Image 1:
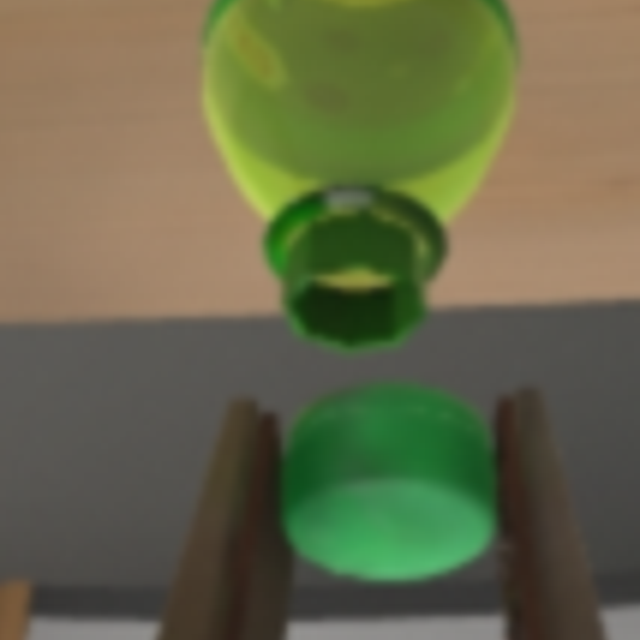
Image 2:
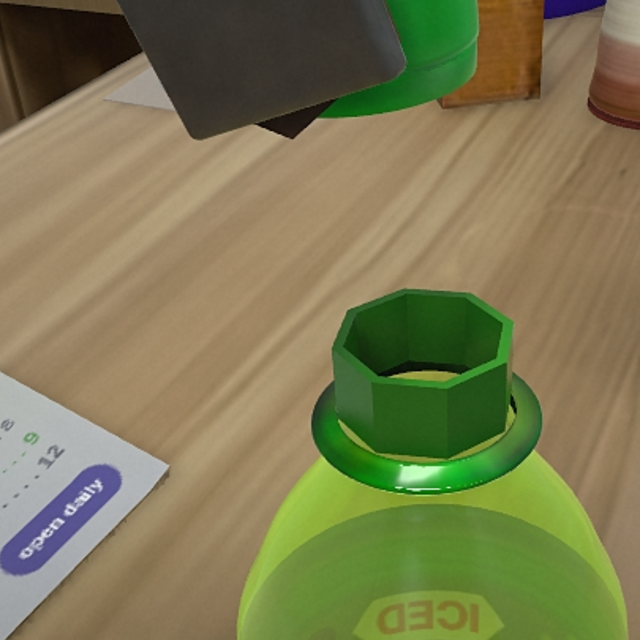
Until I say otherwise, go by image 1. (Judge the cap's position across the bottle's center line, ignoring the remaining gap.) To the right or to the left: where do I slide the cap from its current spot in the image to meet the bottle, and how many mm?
To the left, 5 mm
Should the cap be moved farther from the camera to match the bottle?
Yes
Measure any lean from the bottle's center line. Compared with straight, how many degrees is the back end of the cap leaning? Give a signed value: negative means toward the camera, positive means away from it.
-3°
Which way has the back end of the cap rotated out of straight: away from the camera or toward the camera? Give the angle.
Toward the camera, 3°
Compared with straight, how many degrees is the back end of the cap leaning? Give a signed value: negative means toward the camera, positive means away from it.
-3°
